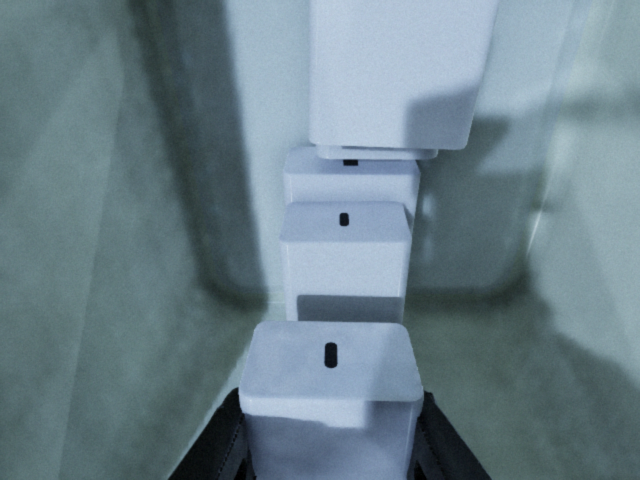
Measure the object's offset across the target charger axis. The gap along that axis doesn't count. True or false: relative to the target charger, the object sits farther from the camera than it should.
True
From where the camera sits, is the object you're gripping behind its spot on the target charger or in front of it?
Behind
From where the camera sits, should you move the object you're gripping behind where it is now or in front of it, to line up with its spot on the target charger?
In front
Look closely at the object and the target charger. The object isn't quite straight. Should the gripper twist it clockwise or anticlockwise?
anticlockwise
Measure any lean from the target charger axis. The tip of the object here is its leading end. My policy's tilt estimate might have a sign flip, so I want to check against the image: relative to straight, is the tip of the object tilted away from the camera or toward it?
The tip is tilted away from the camera.
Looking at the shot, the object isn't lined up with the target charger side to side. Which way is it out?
Left
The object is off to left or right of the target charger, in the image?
Left
